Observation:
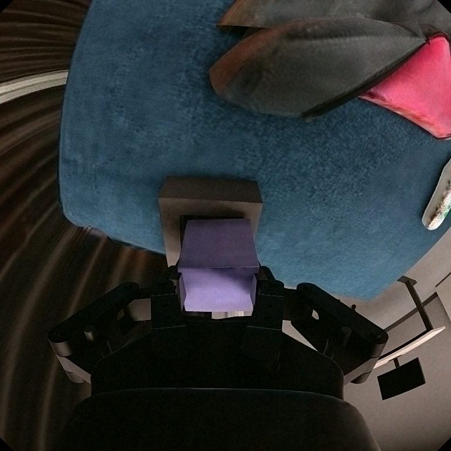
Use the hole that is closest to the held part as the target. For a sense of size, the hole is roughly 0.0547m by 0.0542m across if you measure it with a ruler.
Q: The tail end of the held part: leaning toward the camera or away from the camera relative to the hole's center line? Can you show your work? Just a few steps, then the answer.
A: Leading end at (218,243)
50 mm back along its center line: (217,290)
If it were straight, that would be at (218,293)
The difference has a component of 3.1 px toward the camera
At about 0.74 px/mm, that's 3.1 / 0.74 = 4.2 mm
Its tail end leans asin(4.2 / 50) = 5° that way, so its leading end points away from the camera
Final answer: toward
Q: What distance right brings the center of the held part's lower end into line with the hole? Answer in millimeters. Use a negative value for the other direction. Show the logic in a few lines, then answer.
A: Leading end at (218,243), hole at (209,239)
Gap along the axis ≈ 8.2 mm
Pushed straight in, it lands at (218,236)
Its miss has a component of 8.7 px right
Scale that way ≈ 1.13 px/mm
Offset = 8.7 / 1.13 = 7.7 mm
Final answer: -7.7
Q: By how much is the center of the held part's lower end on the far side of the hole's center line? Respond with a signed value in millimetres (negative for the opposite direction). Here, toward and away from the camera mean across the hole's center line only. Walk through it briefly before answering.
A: Leading end at (218,243), hole at (209,239)
Gap along the axis ≈ 8.2 mm
Pushed straight in, it lands at (218,236)
Its miss has a component of 3.0 px toward the camera
Scale that way ≈ 0.81 px/mm
Offset = 3.0 / 0.81 = 3.7 mm
Final answer: -3.7
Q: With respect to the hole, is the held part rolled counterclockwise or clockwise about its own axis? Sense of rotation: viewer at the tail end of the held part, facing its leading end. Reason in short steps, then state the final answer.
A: Across its leading end, its midline runs from (188,243) to (248,242)
Matched to the hole, that would run from (188,241) to (247,244)
So it's rolled about 4° counterclockwise
Final answer: counterclockwise
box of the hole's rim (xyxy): [177, 213, 243, 260]
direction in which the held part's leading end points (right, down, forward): [-0.01, -0.59, 0.81]
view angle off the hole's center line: 45°
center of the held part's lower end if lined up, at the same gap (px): (209,245)
